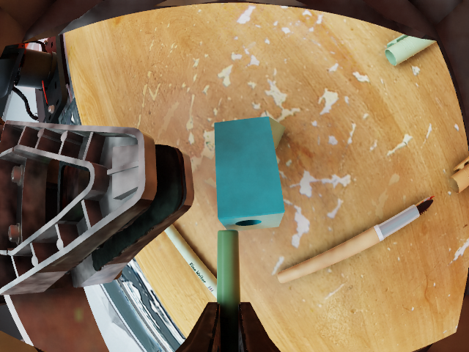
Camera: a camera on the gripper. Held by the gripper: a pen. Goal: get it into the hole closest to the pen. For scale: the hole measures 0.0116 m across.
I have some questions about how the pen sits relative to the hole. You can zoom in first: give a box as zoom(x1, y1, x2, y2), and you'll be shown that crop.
zoom(190, 200, 290, 300)
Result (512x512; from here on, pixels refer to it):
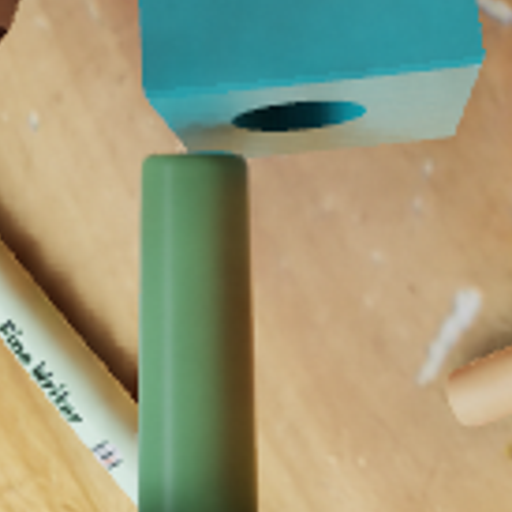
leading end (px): [194, 153]
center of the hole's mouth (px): [298, 116]
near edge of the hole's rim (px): [300, 101]
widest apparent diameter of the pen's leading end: 109 px
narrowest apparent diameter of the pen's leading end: 4 px
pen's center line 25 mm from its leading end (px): [197, 438]
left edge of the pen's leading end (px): [140, 153]
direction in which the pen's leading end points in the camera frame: [-0.01, -0.96, 0.27]
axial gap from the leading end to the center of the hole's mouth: 2.1 mm
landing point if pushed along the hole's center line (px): [193, 129]
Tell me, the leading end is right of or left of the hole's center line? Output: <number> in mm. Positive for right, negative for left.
-9.1
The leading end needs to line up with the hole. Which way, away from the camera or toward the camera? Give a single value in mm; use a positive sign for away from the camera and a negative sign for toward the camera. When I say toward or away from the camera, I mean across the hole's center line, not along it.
-1.8
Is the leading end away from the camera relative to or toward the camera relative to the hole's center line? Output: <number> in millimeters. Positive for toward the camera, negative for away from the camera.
-1.8
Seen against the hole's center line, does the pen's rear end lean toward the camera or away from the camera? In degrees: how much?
away, 9°
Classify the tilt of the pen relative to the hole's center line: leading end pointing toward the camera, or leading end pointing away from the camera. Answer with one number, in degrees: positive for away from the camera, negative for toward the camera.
-9
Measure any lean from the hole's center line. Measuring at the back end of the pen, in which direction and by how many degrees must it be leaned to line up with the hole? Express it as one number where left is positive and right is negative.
-4°
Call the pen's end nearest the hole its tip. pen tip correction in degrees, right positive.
-4
